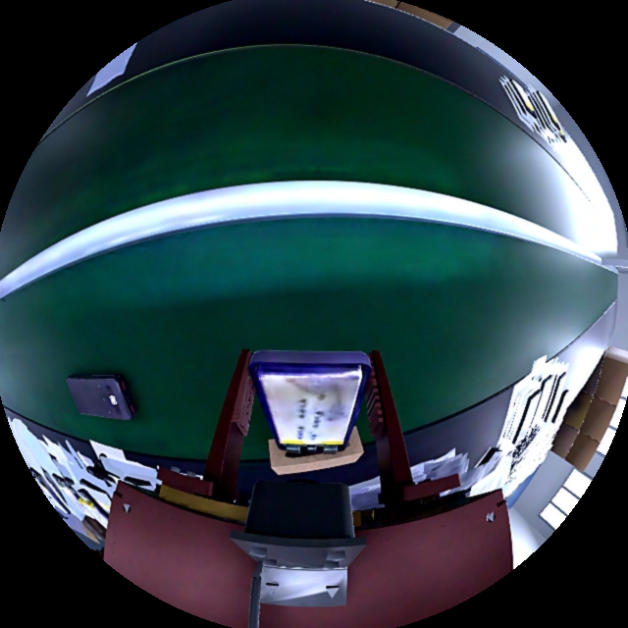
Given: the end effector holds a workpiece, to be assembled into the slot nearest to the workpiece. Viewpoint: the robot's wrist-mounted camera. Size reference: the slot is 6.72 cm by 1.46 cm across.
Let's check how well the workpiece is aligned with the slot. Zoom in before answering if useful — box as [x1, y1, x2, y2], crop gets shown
[230, 330, 410, 510]
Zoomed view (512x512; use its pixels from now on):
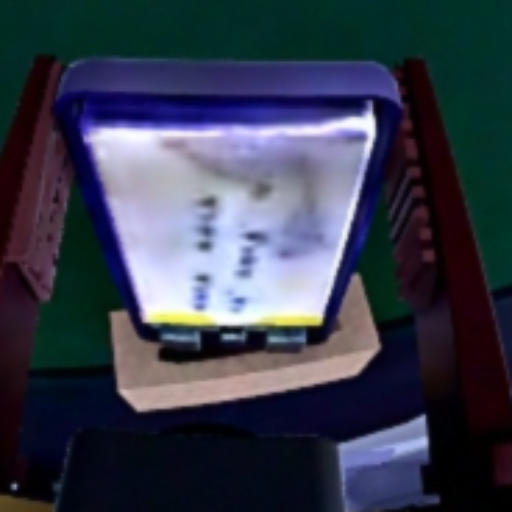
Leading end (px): x=232, y=337
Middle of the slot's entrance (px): x=246, y=334
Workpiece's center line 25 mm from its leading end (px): x=232, y=313
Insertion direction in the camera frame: [-0.01, 0.76, 0.65]
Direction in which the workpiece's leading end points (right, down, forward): [0.00, 0.80, 0.60]
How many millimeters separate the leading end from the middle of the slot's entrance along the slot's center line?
Can't tell exactly from nearly end-on: about 0 to 12 mm. A side view would help.
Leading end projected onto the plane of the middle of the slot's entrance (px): x=232, y=337
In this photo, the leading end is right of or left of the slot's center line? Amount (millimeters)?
4.6 mm left
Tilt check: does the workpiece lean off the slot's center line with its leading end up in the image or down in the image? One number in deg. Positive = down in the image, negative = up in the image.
4.2
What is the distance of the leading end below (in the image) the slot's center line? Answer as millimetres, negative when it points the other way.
1.1
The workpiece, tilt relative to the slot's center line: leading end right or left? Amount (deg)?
0.6° right
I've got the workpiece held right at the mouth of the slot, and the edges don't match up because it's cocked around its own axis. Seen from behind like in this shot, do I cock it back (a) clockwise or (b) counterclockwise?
b
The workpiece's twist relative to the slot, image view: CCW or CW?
CW
